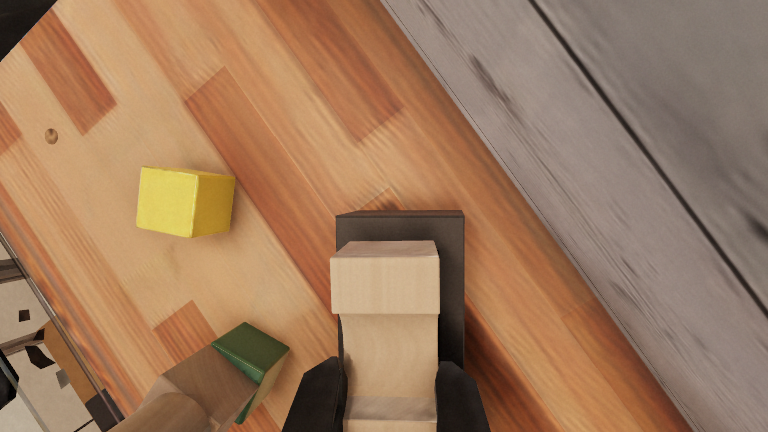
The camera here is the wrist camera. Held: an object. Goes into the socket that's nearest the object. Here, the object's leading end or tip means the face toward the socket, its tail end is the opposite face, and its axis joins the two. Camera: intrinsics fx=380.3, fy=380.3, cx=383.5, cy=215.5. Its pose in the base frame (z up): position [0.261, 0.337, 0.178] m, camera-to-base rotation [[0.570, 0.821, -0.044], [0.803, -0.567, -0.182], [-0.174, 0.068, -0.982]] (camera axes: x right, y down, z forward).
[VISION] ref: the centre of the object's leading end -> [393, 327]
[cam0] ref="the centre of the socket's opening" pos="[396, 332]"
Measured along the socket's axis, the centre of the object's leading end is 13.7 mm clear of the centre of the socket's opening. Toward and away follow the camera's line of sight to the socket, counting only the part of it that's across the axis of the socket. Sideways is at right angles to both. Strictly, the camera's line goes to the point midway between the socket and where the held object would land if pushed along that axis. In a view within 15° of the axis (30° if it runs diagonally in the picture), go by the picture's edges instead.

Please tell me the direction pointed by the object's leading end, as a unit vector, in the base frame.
[-0.06, -0.07, -1.00]
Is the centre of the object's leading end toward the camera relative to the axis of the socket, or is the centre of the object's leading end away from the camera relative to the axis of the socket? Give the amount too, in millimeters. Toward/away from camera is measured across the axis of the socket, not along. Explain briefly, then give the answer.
Leading end at [393, 327], socket at [396, 332]
Gap along the axis ≈ 13.7 mm
Pushed straight in, it lands at [398, 314]
Its miss has a component of 17.3 px toward the camera
Scale that way ≈ 2.52 px/mm
Offset = 17.3 / 2.52 = 6.9 mm
=> toward, 6.9 mm
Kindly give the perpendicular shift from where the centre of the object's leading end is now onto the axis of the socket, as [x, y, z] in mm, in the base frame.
[5.3, -4.8, 0.0]
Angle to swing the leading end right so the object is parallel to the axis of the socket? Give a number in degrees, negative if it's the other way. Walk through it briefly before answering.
Leading end at [393, 327]
20 mm back along its center line: [389, 352]
If it were straight, that would be at [383, 351]
The difference has a component of 6.0 px right
At about 3.45 px/mm, that's 6.0 / 3.45 = 1.7 mm
Its tail end leans asin(1.7 / 20) = 5° that way, so its leading end points left
=> 5
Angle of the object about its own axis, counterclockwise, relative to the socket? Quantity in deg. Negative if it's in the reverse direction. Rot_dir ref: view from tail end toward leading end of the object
1
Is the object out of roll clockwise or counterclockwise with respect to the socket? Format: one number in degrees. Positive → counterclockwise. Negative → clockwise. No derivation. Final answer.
1
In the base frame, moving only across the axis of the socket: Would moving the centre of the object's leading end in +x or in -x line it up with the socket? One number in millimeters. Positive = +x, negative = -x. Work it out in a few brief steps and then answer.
Move right ≈ 1.8 mm, along [0.83, 0.55, 0.00]
Move away from the camera ≈ 6.9 mm, along [0.55, -0.83, 0.00]
x: 1.8 × 0.83 + 6.9 × 0.55 = 5.3 mm
=> 5.3
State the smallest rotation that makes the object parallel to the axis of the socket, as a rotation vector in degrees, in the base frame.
[4, -3, 0]
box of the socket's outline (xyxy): [353, 248, 439, 416]
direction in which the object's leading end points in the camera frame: [0.09, -0.08, 0.99]
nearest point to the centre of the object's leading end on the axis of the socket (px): [390, 347]
